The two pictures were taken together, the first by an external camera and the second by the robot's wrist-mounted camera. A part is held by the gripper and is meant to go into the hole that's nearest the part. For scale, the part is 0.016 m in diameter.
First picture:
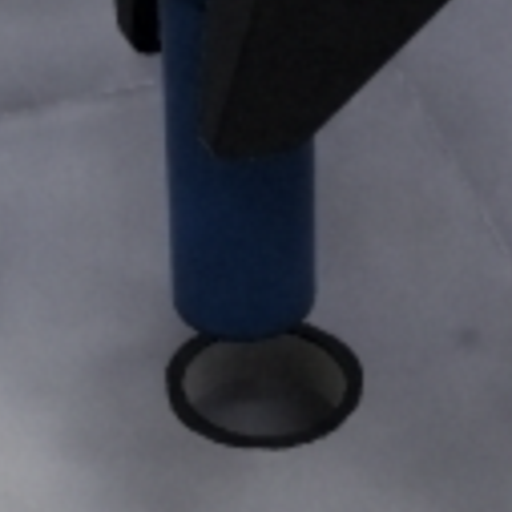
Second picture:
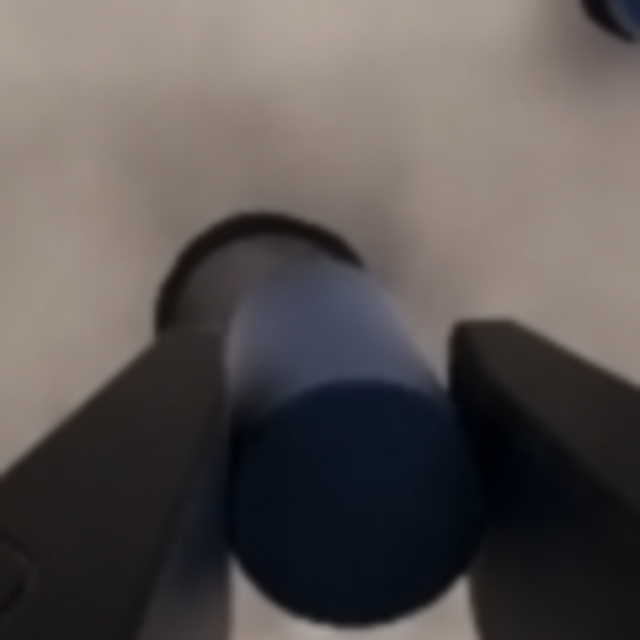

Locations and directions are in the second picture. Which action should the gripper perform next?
Swing the part's tail end 3° toward the bottom of the picture, pivoting on its leading end. Move the part 4 mm to the left and 1 mm toward the bottom of the picture. Then slide it straight in.
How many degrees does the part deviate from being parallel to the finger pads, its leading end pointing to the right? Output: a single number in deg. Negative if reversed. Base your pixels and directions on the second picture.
1
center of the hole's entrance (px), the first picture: (264, 381)
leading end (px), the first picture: (244, 294)
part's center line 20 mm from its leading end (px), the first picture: (240, 163)
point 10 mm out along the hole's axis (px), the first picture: (265, 315)
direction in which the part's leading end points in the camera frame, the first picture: [0.12, 0.68, 0.72]
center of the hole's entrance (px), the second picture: (268, 326)
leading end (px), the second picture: (316, 344)
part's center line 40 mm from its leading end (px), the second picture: (348, 469)
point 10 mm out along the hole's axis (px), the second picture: (274, 353)
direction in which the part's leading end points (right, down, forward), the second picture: [0.00, 0.05, 1.00]
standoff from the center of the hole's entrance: 10 mm
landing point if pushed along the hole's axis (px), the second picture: (308, 317)
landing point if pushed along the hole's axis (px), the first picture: (242, 362)
